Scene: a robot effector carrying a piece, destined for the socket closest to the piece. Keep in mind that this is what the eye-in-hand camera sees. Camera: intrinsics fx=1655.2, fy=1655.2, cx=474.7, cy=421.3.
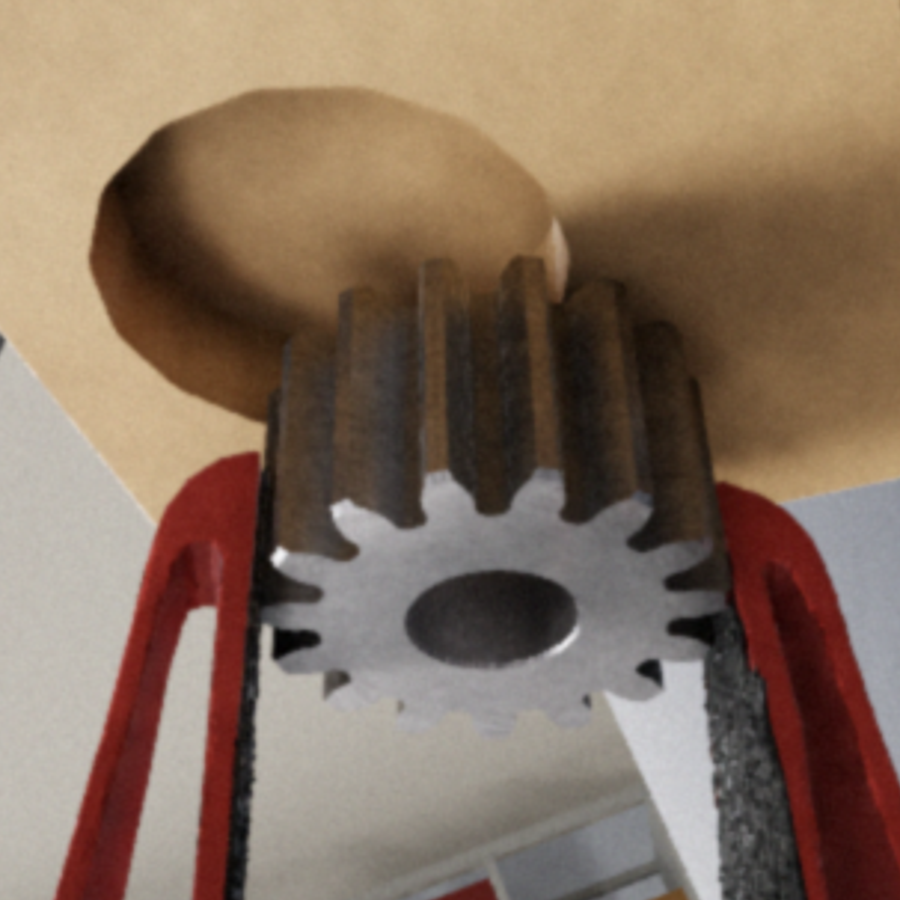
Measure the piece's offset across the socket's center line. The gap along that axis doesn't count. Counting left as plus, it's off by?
-15 mm
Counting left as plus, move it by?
15 mm
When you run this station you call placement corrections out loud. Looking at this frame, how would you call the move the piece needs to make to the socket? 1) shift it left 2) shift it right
1
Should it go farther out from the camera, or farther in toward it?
Farther in toward the camera, 15 mm.
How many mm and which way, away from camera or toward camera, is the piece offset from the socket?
15 mm away from the camera.
